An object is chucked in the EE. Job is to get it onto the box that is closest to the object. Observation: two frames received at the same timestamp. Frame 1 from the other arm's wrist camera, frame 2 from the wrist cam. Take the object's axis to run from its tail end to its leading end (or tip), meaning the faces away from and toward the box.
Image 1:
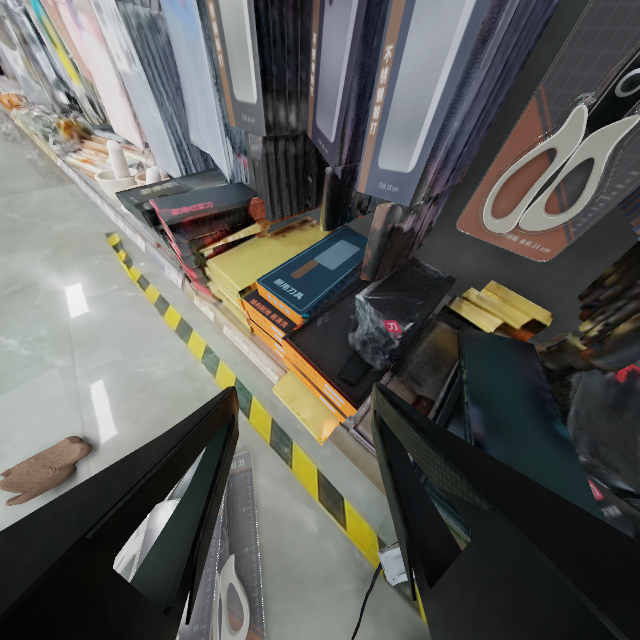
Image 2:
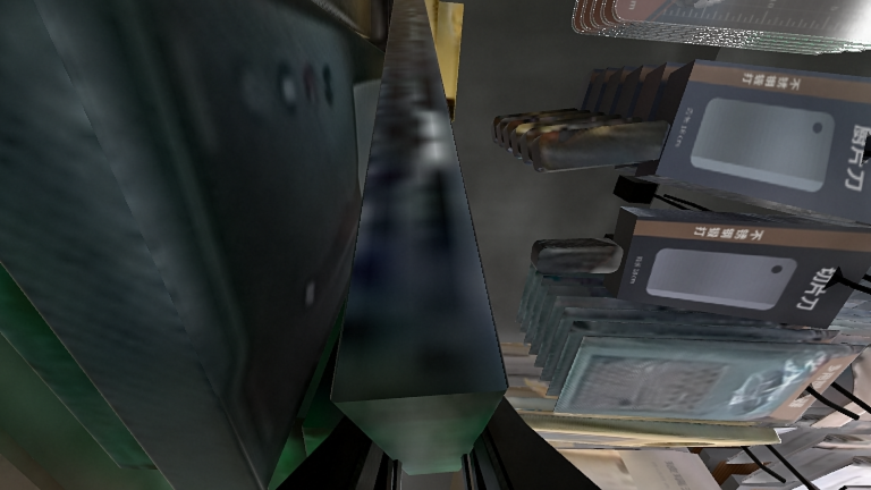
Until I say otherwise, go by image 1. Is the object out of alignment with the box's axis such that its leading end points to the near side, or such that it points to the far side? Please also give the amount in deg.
Far side, 2 deg

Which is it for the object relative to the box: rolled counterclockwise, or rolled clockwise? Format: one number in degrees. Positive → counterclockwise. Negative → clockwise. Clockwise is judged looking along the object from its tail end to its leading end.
19

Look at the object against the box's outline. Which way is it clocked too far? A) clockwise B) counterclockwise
B

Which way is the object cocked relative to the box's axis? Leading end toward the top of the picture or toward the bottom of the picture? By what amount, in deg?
Down, 7 deg

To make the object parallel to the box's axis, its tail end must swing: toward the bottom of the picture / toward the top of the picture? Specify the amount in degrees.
Down, 7 deg
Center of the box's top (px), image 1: (496, 422)
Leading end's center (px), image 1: (505, 420)
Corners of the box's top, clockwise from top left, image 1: (484, 337), (553, 376), (519, 588), (416, 489)
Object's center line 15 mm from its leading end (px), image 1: (513, 417)
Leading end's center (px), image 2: (399, 152)
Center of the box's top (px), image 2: (368, 151)
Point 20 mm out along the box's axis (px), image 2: (402, 154)
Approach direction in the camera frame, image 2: [-1.00, -0.06, -0.05]
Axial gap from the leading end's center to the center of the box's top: 0.0181 m
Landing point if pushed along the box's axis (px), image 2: (368, 150)
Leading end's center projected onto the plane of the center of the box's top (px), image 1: (495, 423)
